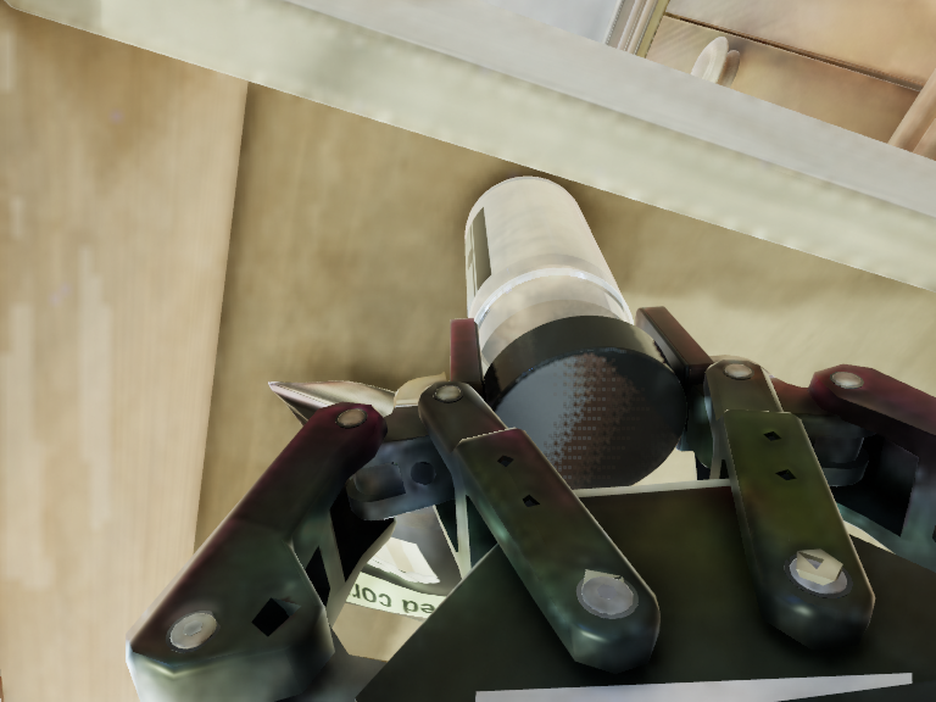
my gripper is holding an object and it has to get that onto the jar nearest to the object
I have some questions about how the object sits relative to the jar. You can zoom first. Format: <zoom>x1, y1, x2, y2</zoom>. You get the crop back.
<zoom>400, 220, 770, 590</zoom>
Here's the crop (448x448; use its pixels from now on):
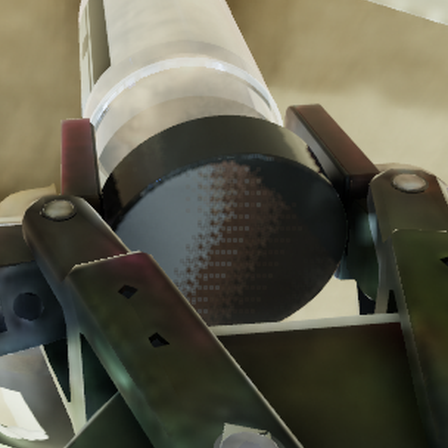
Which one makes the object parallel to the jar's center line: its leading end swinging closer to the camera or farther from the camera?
farther
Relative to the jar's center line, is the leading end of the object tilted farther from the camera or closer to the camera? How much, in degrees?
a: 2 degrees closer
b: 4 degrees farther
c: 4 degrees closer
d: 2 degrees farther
c
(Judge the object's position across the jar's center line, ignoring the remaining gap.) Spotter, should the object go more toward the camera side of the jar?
Yes
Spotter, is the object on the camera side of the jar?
No
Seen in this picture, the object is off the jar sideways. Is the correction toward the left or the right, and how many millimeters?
Toward the left, 2 mm
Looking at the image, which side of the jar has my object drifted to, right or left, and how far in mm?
Right, 2 mm
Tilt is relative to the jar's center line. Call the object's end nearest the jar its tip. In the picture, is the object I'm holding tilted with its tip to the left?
Yes
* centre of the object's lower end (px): [209, 213]
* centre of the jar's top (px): [192, 184]
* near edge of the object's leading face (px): [188, 119]
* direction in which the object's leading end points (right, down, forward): [-0.09, -0.58, 0.81]
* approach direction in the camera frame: [-0.01, -0.53, 0.85]
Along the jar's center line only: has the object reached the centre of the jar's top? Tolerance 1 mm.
no
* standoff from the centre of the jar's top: 8 mm
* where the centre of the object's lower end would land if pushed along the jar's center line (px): [204, 190]
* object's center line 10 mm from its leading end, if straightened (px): [218, 246]
